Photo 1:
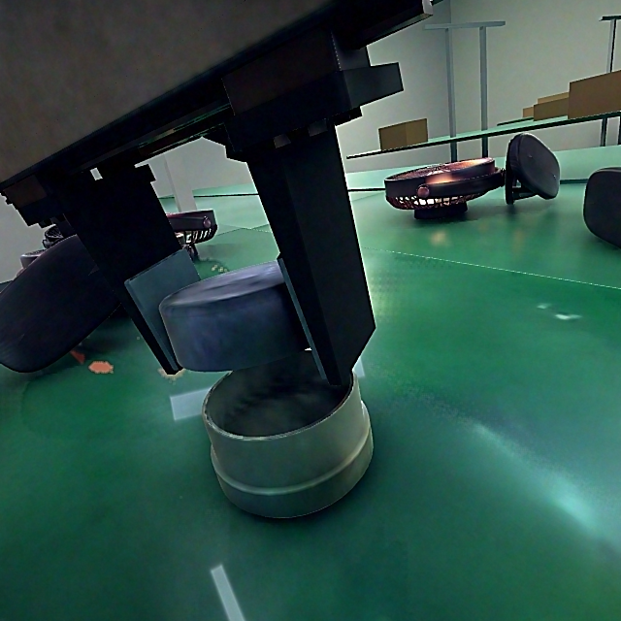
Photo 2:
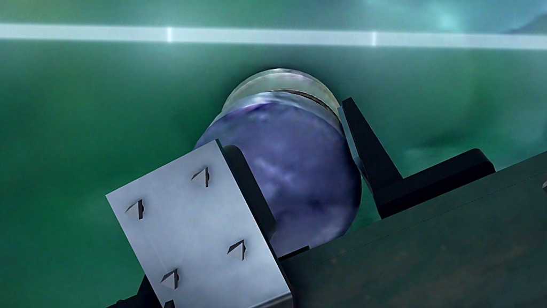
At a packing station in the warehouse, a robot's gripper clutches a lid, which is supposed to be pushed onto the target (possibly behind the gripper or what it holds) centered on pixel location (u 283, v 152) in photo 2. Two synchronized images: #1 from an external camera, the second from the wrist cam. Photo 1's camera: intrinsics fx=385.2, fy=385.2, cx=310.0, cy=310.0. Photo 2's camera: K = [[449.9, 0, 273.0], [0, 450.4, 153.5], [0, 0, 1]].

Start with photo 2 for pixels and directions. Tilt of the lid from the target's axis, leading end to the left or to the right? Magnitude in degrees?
right, 6 degrees
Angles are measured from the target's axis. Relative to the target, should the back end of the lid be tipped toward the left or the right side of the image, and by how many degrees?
Toward the right side, 6 degrees
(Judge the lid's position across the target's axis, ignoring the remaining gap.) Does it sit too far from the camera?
No.
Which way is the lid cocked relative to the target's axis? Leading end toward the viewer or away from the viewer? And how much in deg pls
away, 2 degrees
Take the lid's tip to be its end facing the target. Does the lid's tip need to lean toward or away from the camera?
It needs to lean toward the camera.
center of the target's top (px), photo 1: (279,387)
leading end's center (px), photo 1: (263,331)
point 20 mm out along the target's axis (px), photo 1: (267,340)
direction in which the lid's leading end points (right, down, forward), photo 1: [0.22, 0.94, 0.27]
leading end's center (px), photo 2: (276,170)
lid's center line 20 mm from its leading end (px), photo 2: (272,191)
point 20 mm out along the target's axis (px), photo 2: (286,170)
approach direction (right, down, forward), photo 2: [-0.02, -0.36, 0.93]
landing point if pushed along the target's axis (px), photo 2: (274,150)
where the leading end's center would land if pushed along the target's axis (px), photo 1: (277,382)
